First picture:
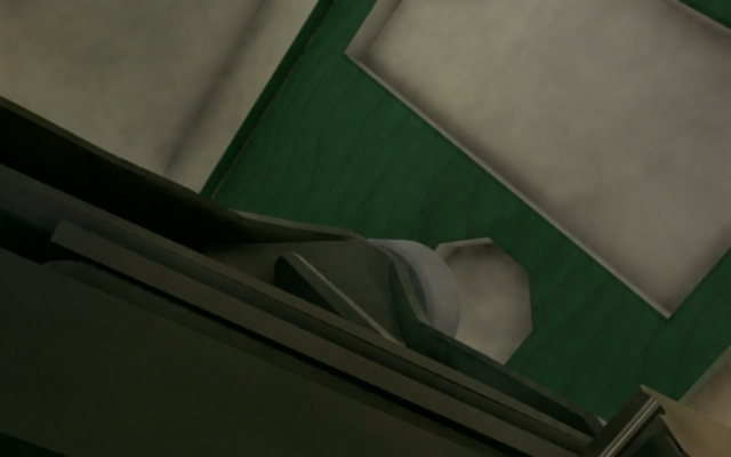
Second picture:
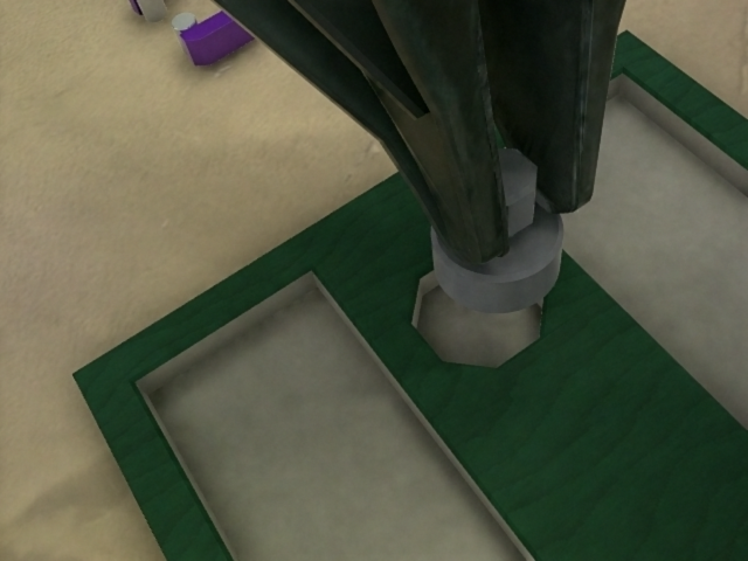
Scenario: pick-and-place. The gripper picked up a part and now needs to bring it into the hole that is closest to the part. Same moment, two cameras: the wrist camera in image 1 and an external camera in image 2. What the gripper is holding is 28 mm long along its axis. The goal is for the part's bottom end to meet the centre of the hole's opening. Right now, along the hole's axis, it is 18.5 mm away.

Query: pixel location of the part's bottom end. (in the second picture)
(496, 264)
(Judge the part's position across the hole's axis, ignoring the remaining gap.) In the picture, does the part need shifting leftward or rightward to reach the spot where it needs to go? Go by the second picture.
It needs shifting leftward.
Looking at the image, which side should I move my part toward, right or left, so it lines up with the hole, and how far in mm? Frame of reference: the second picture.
Left, 4.1 mm
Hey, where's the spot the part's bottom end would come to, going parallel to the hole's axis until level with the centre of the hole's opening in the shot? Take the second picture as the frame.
(495, 306)
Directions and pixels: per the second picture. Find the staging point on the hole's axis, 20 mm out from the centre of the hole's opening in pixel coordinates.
(476, 259)
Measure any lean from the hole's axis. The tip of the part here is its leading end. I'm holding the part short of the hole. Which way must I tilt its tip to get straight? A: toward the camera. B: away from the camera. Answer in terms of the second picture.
B
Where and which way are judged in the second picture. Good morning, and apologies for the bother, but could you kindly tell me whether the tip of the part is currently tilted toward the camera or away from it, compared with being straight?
Toward
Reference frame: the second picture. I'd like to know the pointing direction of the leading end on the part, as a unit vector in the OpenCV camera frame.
[0.12, 0.58, 0.81]
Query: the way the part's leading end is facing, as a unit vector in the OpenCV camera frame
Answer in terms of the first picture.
[0.55, 0.04, 0.83]
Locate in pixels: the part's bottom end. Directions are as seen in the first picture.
(404, 305)
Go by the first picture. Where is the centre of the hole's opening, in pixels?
(465, 306)
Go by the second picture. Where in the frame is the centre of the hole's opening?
(477, 305)
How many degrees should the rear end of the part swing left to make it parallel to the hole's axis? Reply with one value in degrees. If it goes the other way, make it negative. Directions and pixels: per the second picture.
0.1
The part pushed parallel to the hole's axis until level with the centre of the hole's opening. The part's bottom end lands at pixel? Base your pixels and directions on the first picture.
(448, 308)
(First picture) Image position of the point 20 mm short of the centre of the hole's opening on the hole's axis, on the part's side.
(418, 302)
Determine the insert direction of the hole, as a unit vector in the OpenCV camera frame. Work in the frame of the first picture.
[0.57, 0.12, 0.81]
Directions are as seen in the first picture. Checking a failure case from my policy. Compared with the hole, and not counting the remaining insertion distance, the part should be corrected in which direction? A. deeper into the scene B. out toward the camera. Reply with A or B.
B
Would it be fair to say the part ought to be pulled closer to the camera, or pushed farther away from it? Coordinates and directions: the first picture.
pulled
